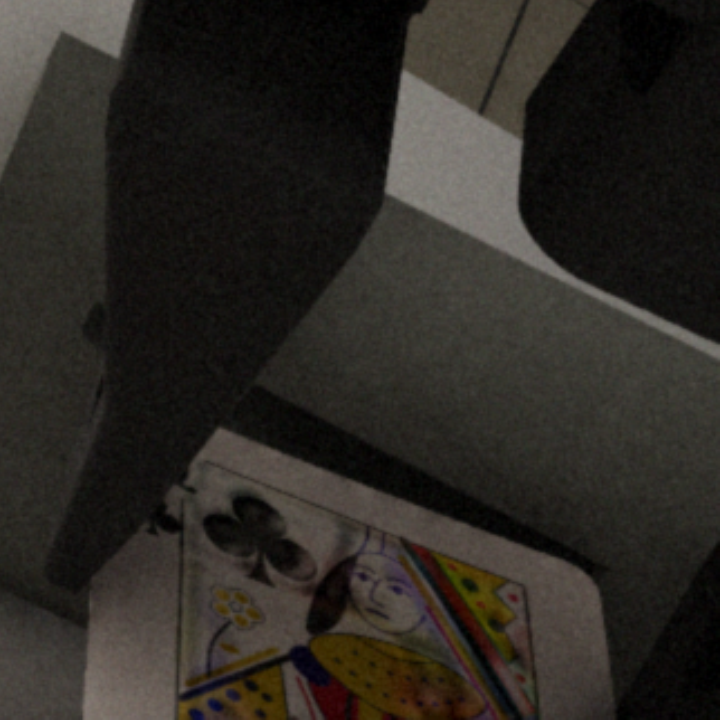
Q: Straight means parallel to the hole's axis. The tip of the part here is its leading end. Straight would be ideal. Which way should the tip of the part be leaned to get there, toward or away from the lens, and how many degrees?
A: Away from the lens, 2°
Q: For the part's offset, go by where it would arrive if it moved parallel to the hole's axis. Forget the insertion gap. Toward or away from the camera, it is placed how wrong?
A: Too much toward the camera
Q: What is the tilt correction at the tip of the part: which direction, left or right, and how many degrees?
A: Right, 8°
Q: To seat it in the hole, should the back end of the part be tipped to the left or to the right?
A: left
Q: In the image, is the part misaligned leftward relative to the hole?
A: No
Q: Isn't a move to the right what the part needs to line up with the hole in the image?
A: No
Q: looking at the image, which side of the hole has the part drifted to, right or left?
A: right
